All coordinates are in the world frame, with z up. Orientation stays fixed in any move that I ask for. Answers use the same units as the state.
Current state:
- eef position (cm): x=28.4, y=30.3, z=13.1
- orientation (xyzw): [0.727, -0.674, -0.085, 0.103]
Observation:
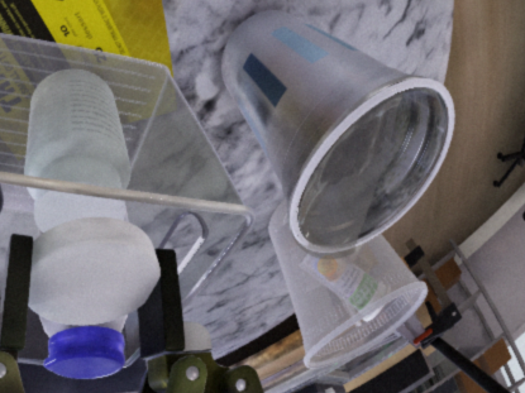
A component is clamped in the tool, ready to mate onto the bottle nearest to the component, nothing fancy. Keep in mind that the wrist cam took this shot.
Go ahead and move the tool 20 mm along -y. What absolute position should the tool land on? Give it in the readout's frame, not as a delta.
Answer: x=28.4, y=28.3, z=13.1

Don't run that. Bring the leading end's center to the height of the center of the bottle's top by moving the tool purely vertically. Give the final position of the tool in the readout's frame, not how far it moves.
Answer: x=28.4, y=30.3, z=9.4
